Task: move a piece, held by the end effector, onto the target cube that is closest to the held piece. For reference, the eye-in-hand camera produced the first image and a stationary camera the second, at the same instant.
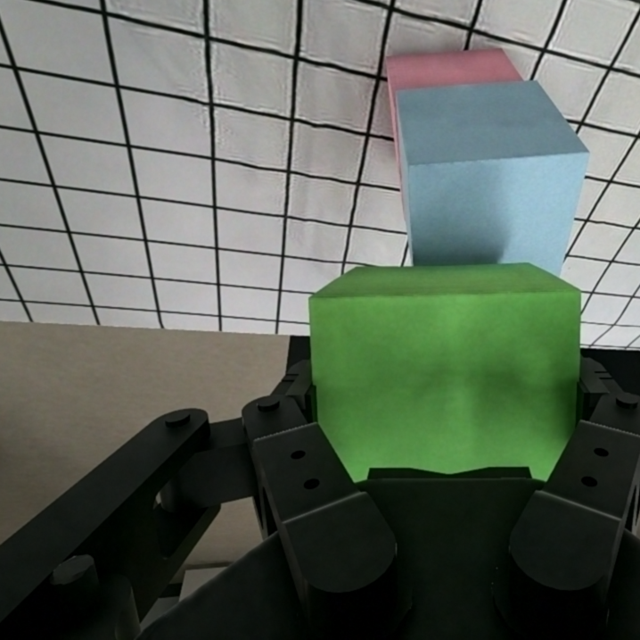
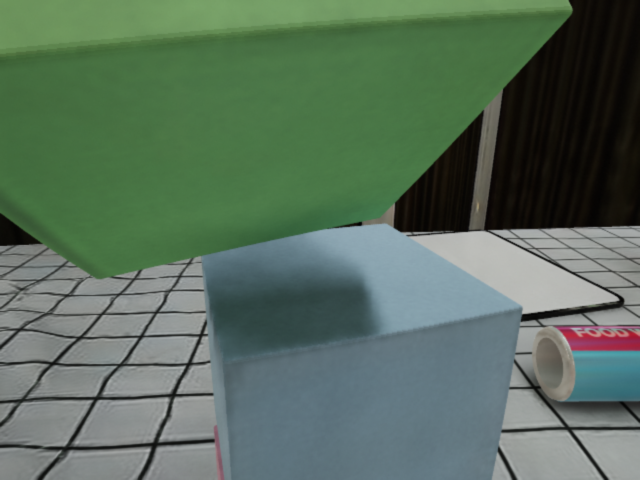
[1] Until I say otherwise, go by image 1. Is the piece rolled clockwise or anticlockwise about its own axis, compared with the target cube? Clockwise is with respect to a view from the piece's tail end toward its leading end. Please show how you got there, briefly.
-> Across its leading end, its midline runs from [358, 348] to [528, 343]
Matched to the target cube, that would run from [359, 351] to [528, 340]
So it's rolled about 2° clockwise
So: clockwise
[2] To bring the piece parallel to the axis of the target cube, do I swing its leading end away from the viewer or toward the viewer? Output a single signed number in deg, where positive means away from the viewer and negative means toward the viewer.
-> -37
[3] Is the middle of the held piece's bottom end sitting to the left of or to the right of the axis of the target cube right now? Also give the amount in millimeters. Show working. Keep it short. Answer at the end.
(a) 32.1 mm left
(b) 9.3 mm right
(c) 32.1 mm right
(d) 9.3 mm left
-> Leading end at [444, 345], target cube at [493, 235]
Gap along the axis ≈ 30.7 mm
Pushed straight on, it lands at [434, 294]
Its miss has a component of 71.3 px to the left
Scale that way ≈ 2.22 px/mm
Offset = 71.3 / 2.22 = 32.1 mm
So: a
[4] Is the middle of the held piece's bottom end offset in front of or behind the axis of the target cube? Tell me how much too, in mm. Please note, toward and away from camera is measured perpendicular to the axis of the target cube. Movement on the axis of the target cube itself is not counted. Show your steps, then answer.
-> Image 1: leading end at [444, 345], target cube at [493, 235]
Image 2: leading end at [261, 191], target cube at [333, 267]
Let g be the gap along the axis, d the offset away from image 1's camera, and s the offset to the right in image 1
s ≈ -32.1 mm
In image 1 it looks 37.2 mm out along the axis: 0.66 g + 0.74 d + 0.09 s = 37.2
In image 2 it looks 12.8 mm out along the axis: 0.92 g - 0.33 d + 0.21 s = 12.8
Solving: g = 30.8 mm, d = 26.7 mm
So: behind, 26.7 mm
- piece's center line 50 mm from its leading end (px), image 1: [446, 391]
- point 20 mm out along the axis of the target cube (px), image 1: [504, 266]
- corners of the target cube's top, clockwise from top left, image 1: [404, 167], [592, 151], [559, 285], [415, 301]
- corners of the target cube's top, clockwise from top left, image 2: [196, 240], [386, 221], [529, 306], [220, 364]
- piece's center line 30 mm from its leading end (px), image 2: [223, 49]
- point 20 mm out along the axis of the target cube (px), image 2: [334, 199]
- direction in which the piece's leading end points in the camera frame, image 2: [0.27, 0.93, -0.24]
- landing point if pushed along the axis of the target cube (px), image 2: [267, 344]
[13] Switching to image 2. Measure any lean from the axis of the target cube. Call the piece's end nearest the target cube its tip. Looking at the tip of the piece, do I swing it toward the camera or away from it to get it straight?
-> Away
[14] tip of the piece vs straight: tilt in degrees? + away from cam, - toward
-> -34°
